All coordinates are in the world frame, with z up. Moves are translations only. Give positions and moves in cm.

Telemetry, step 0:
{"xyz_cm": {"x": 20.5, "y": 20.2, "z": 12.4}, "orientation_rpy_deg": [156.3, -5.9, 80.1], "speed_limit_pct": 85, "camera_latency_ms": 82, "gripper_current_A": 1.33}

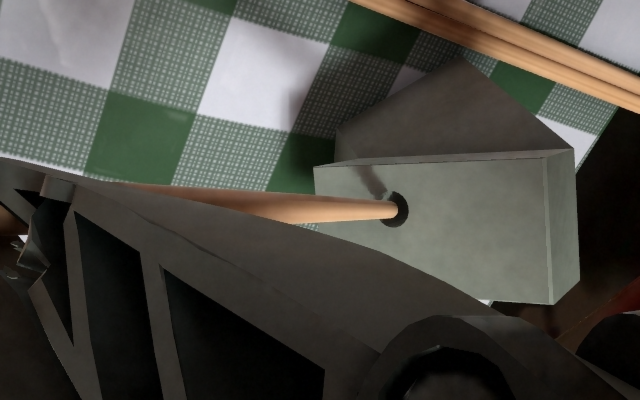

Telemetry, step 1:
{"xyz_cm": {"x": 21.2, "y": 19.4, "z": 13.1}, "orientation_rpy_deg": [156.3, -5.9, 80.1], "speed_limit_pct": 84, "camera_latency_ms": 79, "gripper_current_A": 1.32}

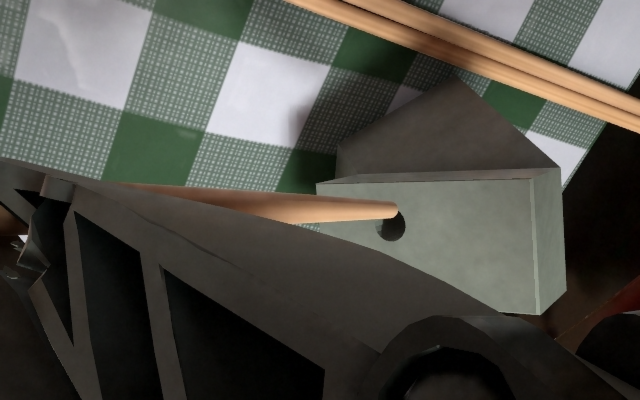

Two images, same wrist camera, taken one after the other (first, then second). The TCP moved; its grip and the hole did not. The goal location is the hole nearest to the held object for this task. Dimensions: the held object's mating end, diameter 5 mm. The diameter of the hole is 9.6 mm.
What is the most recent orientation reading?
[156.3, -5.9, 80.1]
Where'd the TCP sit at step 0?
{"x": 20.5, "y": 20.2, "z": 12.4}
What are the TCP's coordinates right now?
{"x": 21.2, "y": 19.4, "z": 13.1}
